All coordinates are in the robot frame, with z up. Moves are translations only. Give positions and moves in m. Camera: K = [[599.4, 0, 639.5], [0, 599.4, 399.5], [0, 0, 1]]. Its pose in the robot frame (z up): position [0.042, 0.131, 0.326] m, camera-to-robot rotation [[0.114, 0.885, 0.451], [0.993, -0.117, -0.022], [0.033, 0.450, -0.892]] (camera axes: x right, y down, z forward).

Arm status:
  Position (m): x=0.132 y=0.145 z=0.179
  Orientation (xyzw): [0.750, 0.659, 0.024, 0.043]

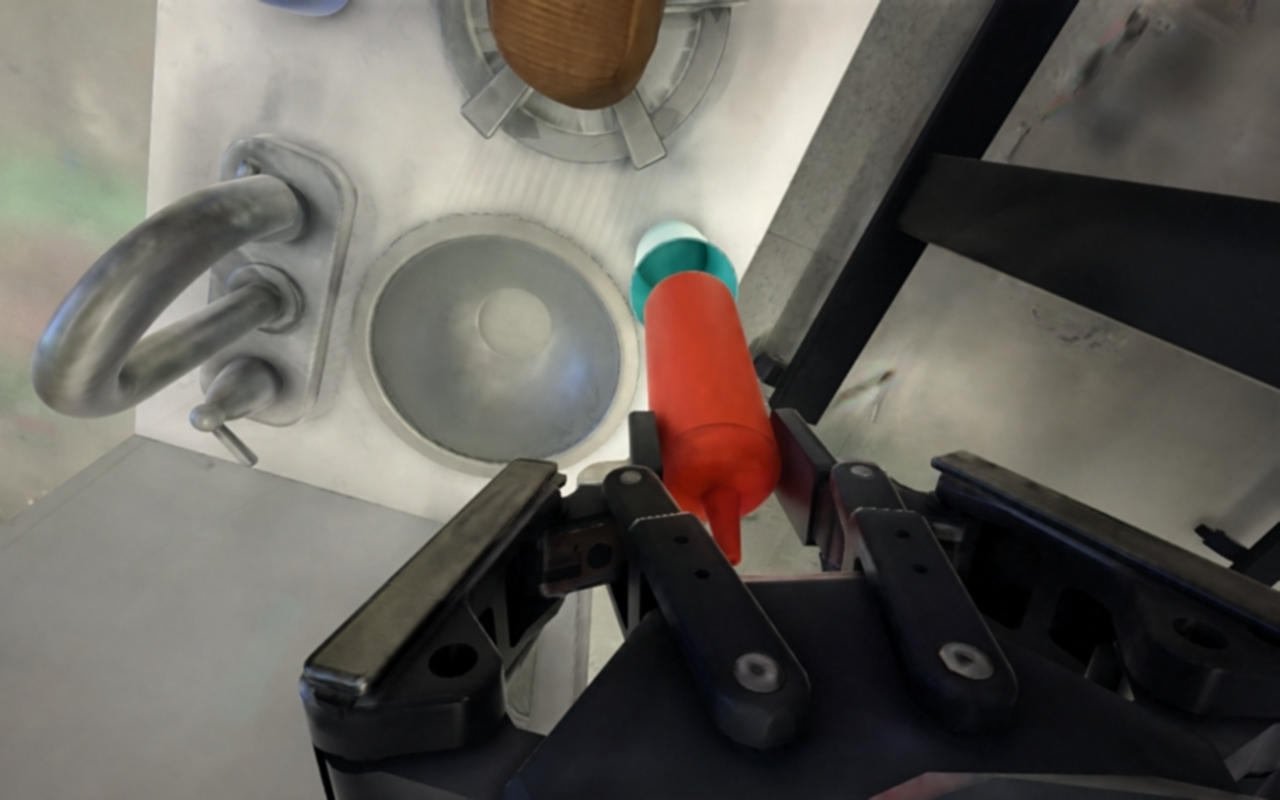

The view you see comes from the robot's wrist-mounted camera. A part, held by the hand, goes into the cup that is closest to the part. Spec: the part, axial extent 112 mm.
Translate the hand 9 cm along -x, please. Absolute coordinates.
x=0.042 y=0.145 z=0.179
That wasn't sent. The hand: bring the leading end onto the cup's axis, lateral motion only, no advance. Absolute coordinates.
x=0.138 y=0.147 z=0.179
